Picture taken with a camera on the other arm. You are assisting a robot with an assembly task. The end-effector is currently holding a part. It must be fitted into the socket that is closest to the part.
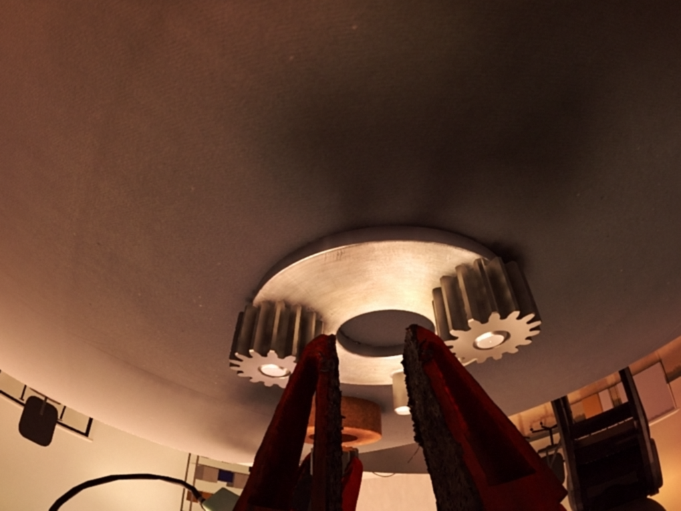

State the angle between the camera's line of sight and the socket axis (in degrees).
78°
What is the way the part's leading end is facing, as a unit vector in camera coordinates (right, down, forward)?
[0.02, -0.91, 0.42]
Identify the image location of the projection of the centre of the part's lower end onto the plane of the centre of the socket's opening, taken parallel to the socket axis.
[335, 438]
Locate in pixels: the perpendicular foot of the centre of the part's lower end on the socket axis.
[332, 448]
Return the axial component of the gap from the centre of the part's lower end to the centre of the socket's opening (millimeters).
9.6 mm
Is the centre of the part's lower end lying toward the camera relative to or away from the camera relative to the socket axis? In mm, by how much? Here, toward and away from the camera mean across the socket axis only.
Unclear from this view: probably between 9.0 mm toward and 11.0 mm away. A closer look or another angle would help.
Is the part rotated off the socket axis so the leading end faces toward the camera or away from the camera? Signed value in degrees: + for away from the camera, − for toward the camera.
-18
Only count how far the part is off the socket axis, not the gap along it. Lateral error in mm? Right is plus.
1.8 mm
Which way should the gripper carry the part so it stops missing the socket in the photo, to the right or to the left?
It should carry it to the left.
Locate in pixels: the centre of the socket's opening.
[333, 438]
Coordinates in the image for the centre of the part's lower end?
[334, 448]
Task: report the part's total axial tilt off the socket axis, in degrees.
18°
